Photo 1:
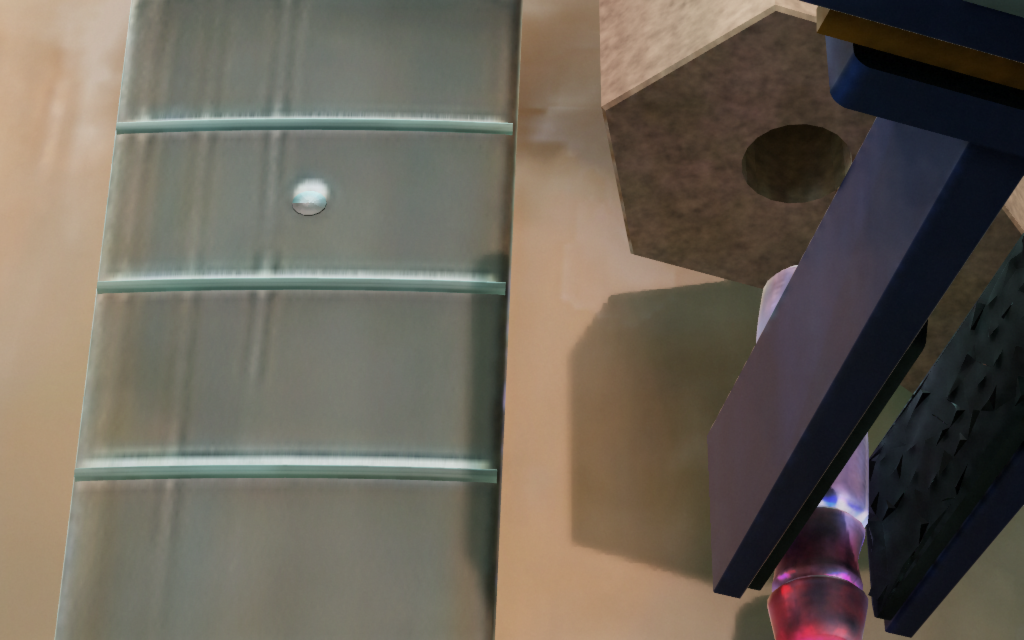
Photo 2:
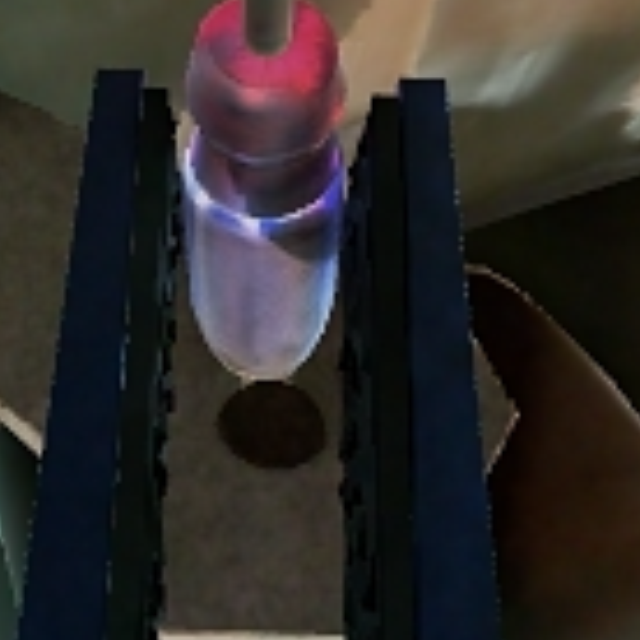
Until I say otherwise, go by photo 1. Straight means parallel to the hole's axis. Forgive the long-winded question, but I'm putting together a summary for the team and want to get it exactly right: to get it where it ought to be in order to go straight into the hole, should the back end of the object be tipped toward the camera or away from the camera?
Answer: Toward
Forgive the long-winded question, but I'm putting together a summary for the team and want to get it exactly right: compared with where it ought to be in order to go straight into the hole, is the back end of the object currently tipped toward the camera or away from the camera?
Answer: Away
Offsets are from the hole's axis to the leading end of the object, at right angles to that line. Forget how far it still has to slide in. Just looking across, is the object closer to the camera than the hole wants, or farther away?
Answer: farther away
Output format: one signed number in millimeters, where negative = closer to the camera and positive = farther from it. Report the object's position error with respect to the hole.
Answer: 5.0
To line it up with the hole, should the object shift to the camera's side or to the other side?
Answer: the camera's side
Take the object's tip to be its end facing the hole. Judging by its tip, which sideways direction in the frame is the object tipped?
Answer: Right
